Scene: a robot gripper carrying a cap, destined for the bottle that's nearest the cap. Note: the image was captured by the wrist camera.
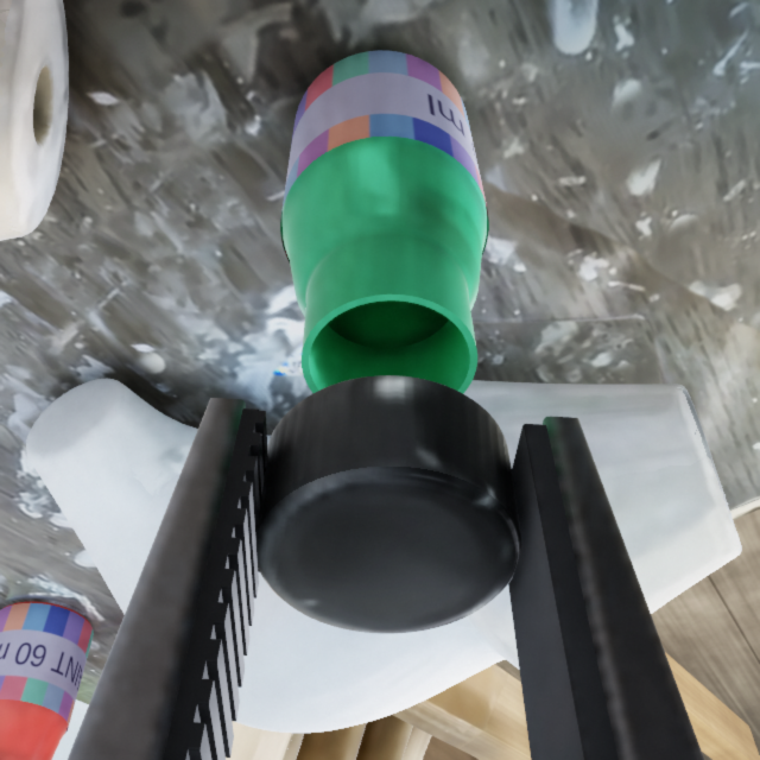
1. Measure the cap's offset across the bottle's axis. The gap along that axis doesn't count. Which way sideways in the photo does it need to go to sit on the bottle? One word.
right

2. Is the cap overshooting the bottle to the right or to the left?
left

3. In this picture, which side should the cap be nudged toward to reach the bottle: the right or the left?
It should be nudged toward the right.

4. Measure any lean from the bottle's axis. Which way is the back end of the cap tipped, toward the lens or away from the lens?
Toward the lens

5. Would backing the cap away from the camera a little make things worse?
Yes
